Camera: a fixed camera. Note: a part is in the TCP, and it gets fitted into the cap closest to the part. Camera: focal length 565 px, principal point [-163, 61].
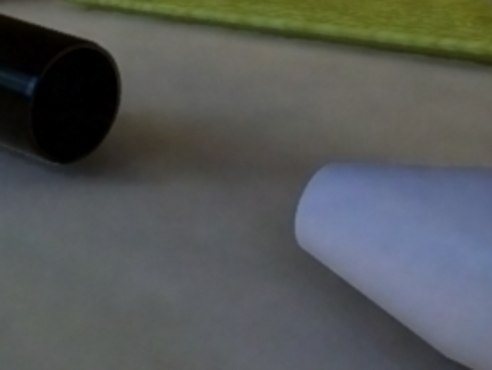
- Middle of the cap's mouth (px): [76, 104]
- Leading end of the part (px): [322, 206]
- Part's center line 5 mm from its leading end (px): [397, 232]
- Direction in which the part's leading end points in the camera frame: [-0.41, -0.18, 0.89]
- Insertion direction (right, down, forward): [-0.41, -0.20, 0.89]
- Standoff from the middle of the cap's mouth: 26.7 mm
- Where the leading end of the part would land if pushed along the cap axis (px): [79, 117]

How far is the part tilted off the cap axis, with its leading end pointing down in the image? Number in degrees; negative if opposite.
1.0

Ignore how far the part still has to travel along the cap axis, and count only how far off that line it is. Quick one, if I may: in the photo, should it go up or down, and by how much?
Up, 1.5 mm

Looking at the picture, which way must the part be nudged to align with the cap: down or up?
Up

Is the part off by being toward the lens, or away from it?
Away from the lens, 1.4 mm.

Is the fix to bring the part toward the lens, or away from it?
Toward the lens, 1.4 mm.
